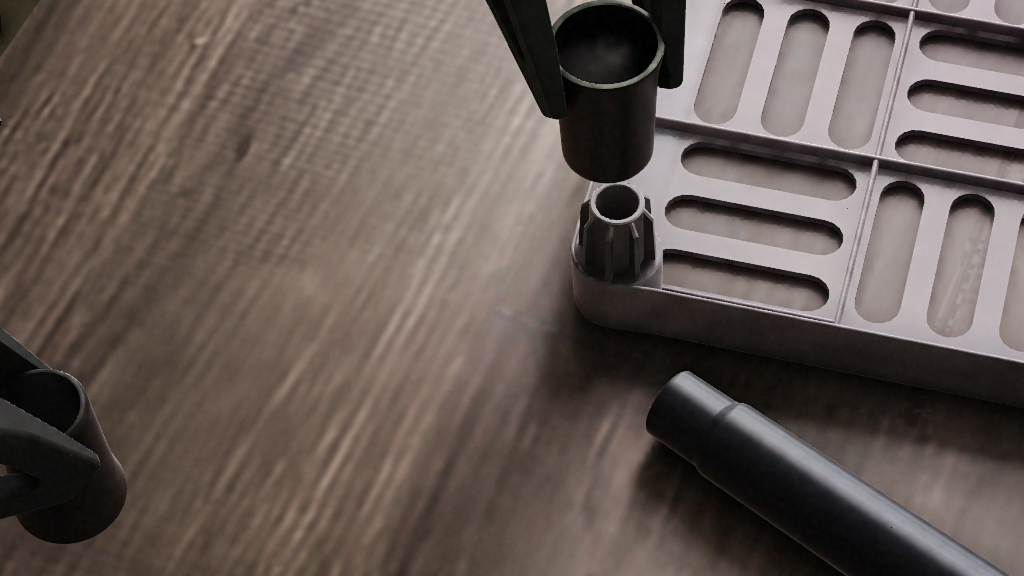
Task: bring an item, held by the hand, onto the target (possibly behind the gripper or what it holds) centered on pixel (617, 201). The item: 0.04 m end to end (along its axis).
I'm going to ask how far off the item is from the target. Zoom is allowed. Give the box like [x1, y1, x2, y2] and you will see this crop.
[380, 0, 730, 350]
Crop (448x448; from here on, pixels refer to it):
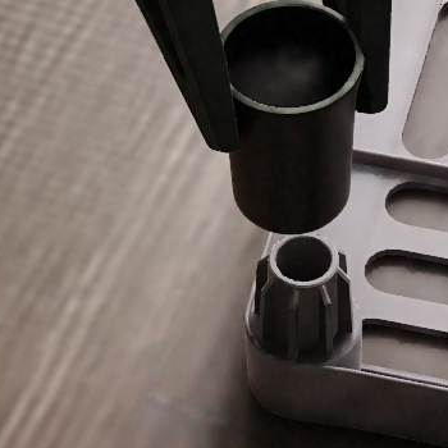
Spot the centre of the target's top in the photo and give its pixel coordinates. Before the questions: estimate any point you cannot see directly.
x=304, y=258
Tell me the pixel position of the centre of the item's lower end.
x=291, y=192
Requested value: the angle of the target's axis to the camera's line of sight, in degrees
38
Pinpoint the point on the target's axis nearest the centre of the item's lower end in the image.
x=304, y=161
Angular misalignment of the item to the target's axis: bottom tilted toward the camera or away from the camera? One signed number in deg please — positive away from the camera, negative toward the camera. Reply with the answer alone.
+1
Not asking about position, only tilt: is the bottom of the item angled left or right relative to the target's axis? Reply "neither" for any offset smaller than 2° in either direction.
neither
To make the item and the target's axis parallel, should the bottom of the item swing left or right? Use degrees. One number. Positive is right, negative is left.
-1
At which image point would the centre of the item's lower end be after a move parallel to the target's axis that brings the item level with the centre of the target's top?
x=292, y=288
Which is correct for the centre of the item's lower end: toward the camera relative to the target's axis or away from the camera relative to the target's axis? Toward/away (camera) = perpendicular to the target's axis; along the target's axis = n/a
Toward
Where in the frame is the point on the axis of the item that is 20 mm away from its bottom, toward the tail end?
x=290, y=125
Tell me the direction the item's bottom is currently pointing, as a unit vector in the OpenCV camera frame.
[0.04, 0.58, 0.81]
